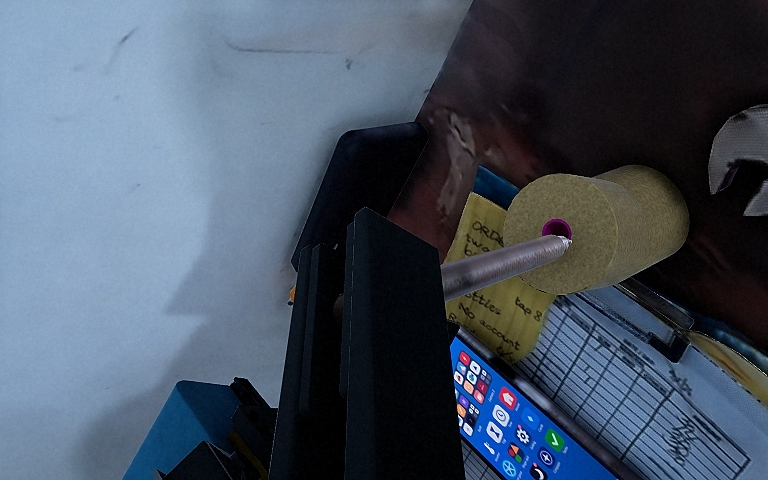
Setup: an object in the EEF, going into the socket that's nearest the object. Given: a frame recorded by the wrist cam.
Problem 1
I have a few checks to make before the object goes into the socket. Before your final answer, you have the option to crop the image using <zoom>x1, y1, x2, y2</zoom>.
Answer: <zoom>540, 180, 650, 290</zoom>
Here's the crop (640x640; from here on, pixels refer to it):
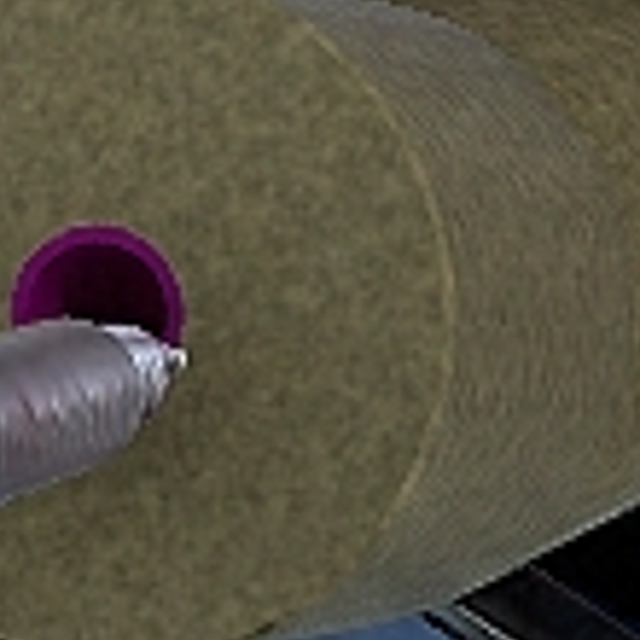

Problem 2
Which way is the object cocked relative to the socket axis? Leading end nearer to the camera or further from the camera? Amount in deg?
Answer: 3 degrees further

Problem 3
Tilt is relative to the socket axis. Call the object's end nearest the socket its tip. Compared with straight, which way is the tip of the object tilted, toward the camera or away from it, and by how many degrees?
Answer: Away from the camera, 3°

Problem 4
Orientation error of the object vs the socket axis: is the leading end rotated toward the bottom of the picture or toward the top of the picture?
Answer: up

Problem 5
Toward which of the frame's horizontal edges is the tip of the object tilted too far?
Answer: Toward the top edge

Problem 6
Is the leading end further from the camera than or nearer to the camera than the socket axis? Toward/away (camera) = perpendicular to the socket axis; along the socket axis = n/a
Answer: nearer

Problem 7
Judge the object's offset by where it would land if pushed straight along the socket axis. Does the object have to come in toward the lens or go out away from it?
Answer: out

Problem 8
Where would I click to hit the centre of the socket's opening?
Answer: [95, 316]

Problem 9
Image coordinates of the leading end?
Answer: [179, 357]

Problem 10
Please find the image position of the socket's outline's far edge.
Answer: [25, 318]

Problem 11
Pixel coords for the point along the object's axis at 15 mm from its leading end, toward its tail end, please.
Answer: [100, 383]

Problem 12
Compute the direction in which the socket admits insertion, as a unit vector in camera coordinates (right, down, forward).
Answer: [0.62, -0.01, 0.78]

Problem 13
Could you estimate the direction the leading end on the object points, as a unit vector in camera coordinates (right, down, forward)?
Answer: [0.57, -0.11, 0.81]

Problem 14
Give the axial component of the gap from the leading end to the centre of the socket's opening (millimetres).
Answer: 3.4

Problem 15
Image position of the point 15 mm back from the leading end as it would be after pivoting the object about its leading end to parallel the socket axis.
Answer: [87, 361]

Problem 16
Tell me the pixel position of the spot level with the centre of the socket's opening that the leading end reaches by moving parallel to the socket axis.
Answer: [199, 356]
